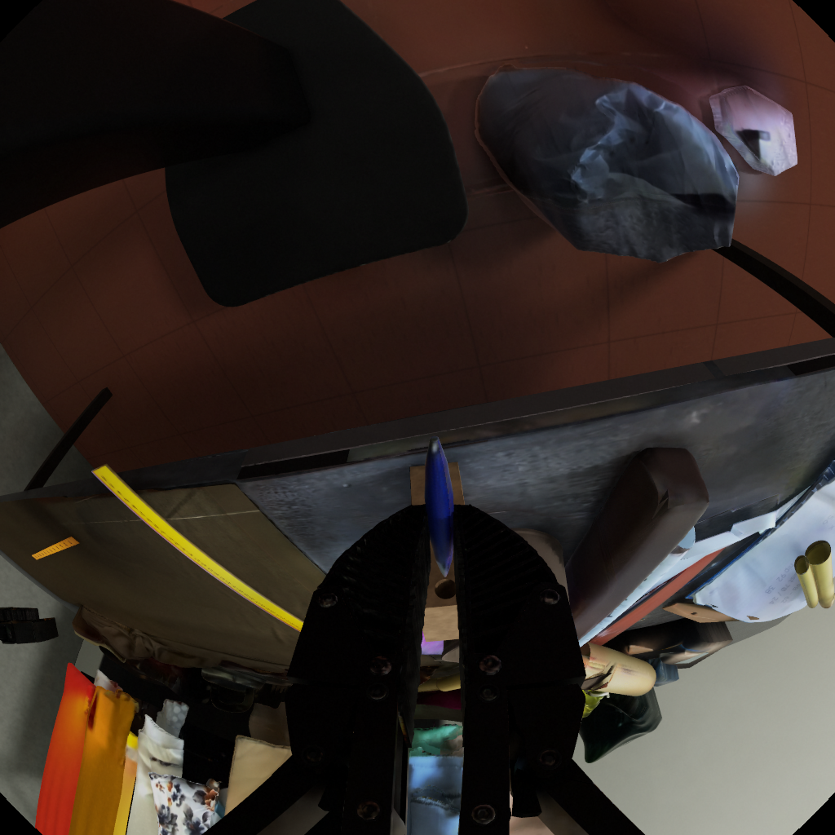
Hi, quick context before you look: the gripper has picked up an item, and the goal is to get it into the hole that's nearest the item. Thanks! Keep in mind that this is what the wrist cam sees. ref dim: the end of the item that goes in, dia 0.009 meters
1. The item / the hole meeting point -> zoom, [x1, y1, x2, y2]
[410, 520, 510, 620]
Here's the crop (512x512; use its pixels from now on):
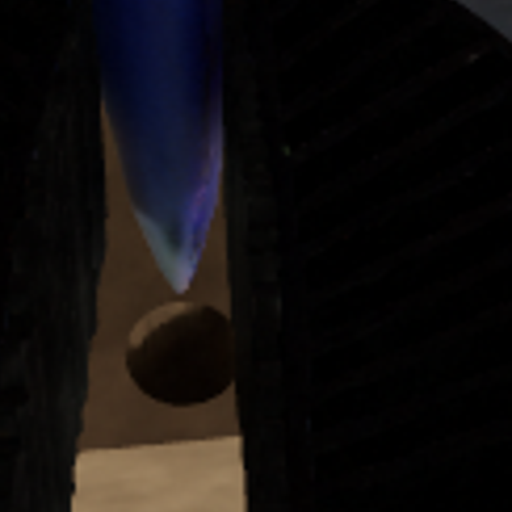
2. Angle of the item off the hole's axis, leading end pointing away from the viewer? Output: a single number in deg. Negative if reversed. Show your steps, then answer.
If it were straight, the item would be seen about 26° from end-on
It's seen about 25° from end-on
Its tail end leans 26 - 25 = 1° toward the viewer, so its leading end points away from the viewer
Final answer: 1
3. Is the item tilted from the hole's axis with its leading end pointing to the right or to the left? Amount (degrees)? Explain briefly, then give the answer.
Leading end at [180, 286]
30 mm back along its center line: [168, 116]
If it were straight, that would be at [165, 110]
The difference has a component of 2.7 px to the right
At about 13.59 px/mm, that's 2.7 / 13.59 = 0.2 mm
Its tail end leans asin(0.2 / 30) = 0° that way
Final answer: 0 degrees
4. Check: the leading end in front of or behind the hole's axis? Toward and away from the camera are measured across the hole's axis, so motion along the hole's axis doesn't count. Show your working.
Leading end at [180, 286], hole at [184, 353]
Gap along the axis ≈ 6.4 mm
Pushed straight in, it lands at [182, 317]
Its miss has a component of 36.4 px away from the viewer
Scale that way ≈ 10.02 px/mm
Offset = 36.4 / 10.02 = 3.6 mm
Final answer: behind
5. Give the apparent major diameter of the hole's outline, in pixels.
118 px
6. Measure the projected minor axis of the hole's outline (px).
103 px
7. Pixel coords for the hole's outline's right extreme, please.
[242, 347]
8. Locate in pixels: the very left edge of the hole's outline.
[125, 358]
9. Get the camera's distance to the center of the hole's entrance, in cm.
18.0 cm
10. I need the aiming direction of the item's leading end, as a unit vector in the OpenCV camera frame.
[0.09, 0.75, 0.66]
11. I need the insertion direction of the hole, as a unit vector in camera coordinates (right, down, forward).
[0.09, 0.76, 0.64]
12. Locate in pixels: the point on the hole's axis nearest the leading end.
[181, 323]
